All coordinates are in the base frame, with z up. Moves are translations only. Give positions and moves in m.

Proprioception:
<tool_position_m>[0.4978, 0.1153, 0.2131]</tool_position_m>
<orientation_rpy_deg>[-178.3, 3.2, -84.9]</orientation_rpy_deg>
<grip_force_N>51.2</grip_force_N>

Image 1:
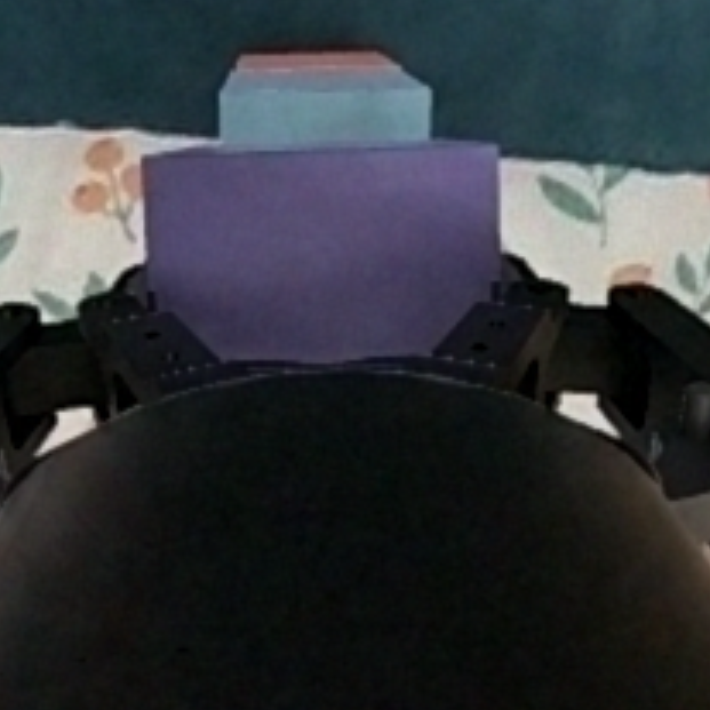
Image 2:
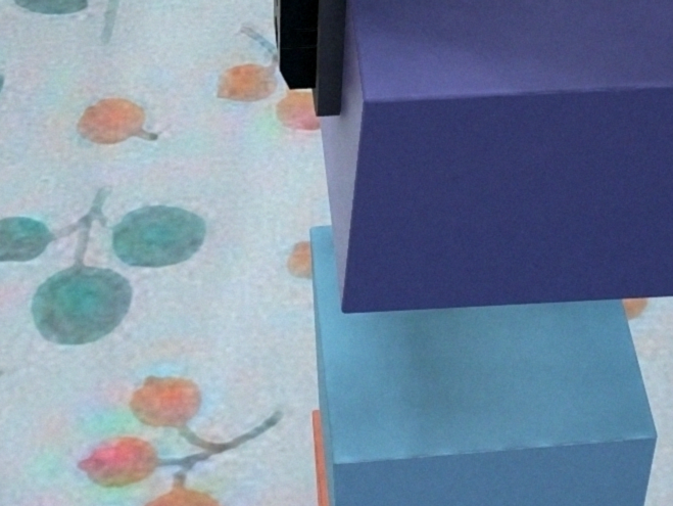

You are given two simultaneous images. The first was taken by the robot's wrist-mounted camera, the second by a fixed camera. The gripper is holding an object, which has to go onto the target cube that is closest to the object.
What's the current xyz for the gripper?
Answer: [0.4978, 0.1153, 0.2131]

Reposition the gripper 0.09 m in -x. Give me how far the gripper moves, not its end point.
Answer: [-0.0900, 0.0000, 0.0000]
